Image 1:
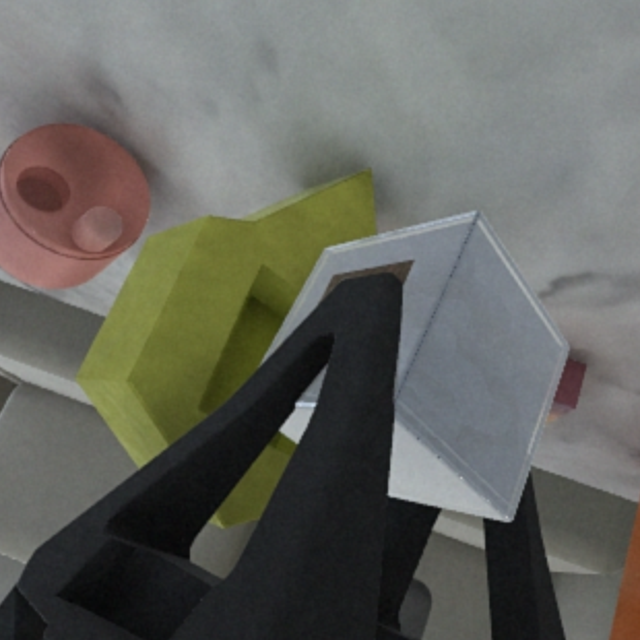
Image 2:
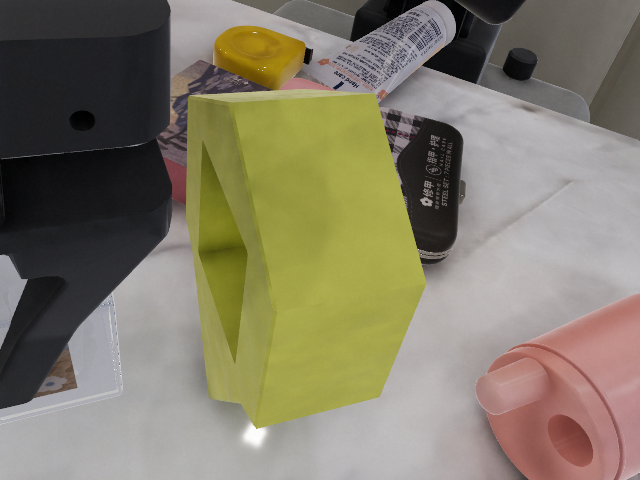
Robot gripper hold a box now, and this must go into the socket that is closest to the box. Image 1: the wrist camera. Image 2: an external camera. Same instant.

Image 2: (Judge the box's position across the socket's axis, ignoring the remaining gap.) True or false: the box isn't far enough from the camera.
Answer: True

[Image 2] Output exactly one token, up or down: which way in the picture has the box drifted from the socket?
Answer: down

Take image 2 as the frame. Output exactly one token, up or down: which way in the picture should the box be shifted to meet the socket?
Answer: up

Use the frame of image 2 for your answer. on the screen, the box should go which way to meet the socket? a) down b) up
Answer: b
